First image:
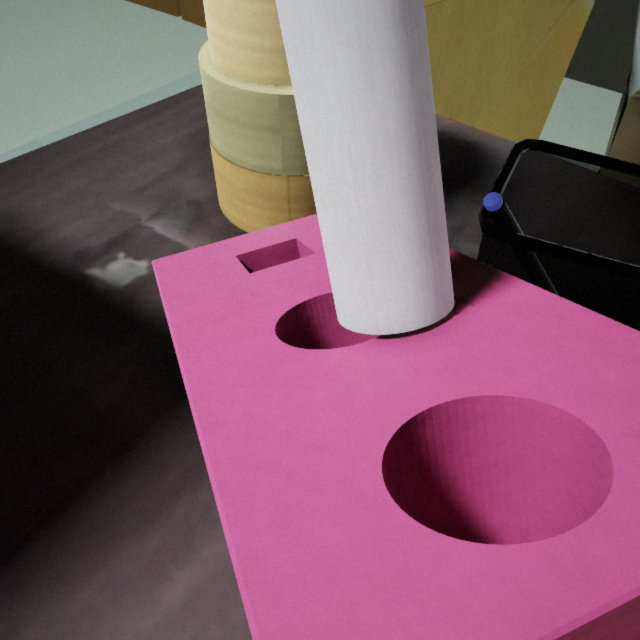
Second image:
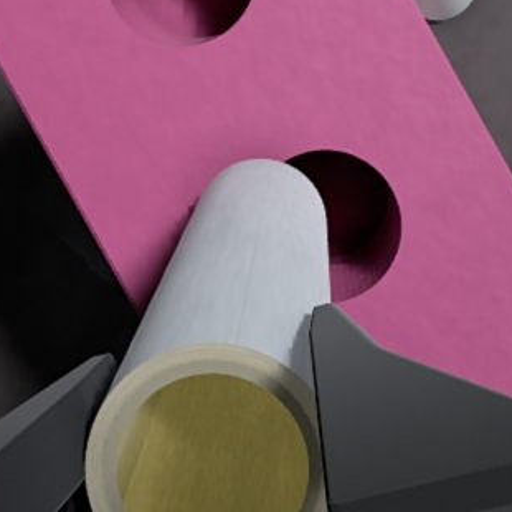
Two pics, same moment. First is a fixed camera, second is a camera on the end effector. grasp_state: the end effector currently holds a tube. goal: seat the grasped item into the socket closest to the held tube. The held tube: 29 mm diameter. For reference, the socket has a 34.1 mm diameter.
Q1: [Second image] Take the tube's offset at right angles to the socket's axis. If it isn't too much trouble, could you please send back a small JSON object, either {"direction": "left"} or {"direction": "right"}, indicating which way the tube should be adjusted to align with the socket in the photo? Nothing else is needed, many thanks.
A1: {"direction": "right"}

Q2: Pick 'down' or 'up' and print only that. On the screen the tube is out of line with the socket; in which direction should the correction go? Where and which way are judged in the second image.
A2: down
